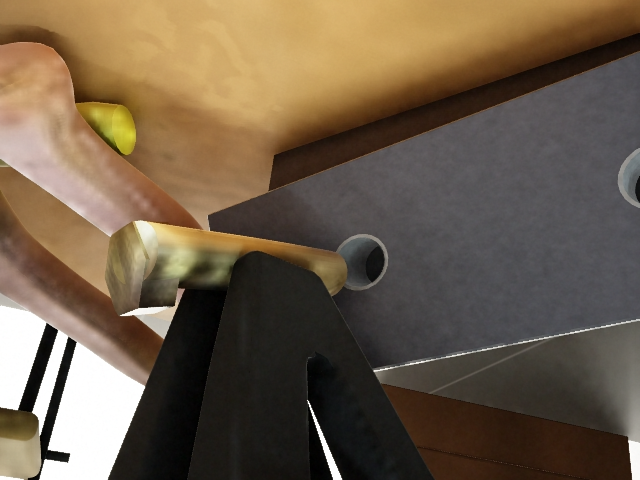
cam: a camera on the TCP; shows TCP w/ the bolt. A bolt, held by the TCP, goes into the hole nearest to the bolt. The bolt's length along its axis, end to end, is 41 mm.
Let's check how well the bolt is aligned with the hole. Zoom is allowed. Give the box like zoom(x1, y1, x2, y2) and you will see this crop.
zoom(200, 110, 460, 370)
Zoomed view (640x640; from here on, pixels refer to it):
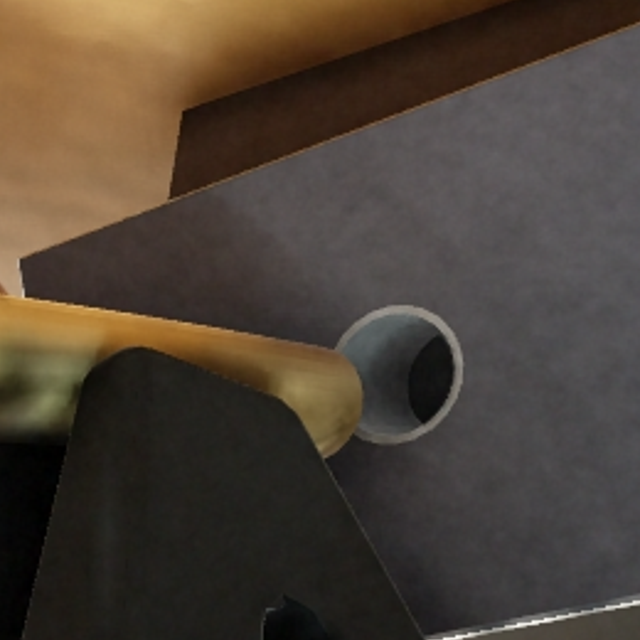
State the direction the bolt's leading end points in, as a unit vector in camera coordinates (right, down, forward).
[0.60, 0.10, 0.79]
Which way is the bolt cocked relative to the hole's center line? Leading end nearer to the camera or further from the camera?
Nearer
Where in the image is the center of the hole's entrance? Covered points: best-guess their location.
(393, 374)
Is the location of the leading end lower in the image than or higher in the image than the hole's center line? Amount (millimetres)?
Lower, 3 mm
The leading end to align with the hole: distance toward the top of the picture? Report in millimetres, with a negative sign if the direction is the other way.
3
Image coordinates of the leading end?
(319, 405)
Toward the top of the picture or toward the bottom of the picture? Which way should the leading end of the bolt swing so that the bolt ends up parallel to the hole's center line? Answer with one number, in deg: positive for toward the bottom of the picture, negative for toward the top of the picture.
-1.2
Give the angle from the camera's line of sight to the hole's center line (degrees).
29.8 degrees
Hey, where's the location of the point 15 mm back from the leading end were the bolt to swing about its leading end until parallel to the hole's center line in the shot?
(186, 396)
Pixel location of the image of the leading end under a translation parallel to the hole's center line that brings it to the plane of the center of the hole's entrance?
(388, 410)
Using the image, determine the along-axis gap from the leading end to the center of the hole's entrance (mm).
9 mm
